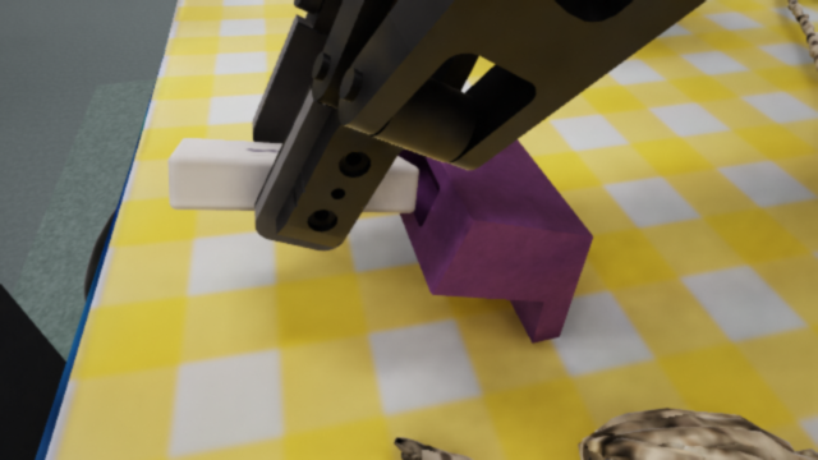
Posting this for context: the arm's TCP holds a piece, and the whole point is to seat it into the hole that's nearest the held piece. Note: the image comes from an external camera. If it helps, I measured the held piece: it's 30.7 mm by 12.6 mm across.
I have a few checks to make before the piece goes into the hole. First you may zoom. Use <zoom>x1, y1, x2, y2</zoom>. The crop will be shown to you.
<zoom>130, 0, 570, 440</zoom>
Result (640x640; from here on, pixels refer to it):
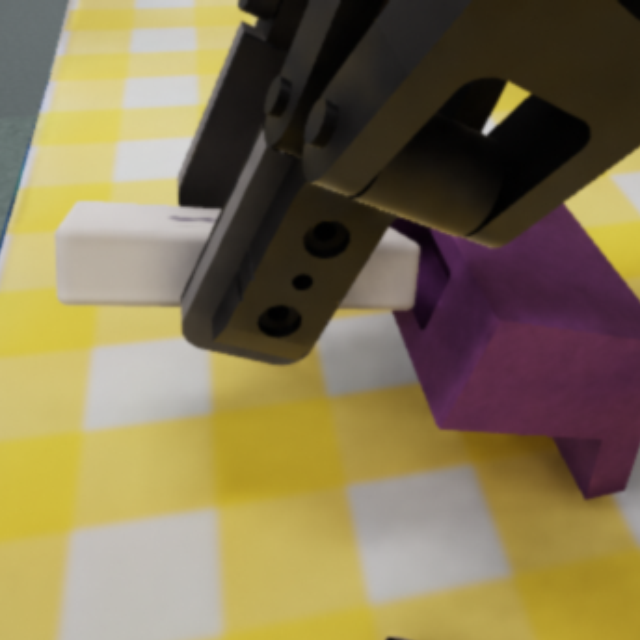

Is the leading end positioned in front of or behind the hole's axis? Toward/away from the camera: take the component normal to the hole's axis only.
behind

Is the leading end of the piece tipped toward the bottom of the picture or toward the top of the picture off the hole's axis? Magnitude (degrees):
up, 7°

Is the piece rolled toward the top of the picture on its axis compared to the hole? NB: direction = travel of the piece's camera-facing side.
yes

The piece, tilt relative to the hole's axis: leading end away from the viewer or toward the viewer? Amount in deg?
toward, 6°

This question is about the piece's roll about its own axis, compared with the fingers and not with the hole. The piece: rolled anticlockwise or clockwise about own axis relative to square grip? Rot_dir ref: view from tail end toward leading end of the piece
anticlockwise

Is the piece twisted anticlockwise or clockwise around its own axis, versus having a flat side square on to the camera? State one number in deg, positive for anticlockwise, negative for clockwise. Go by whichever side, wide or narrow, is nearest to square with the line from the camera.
-12
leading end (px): (394, 260)
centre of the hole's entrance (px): (413, 253)
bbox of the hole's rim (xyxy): [381, 181, 452, 334]
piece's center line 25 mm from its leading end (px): (267, 255)
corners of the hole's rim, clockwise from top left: (404, 181), (452, 274), (422, 334), (381, 237)
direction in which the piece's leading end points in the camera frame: [0.95, 0.00, 0.32]
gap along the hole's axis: 3 mm
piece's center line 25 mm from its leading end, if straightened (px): (271, 239)
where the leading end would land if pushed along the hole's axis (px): (408, 262)
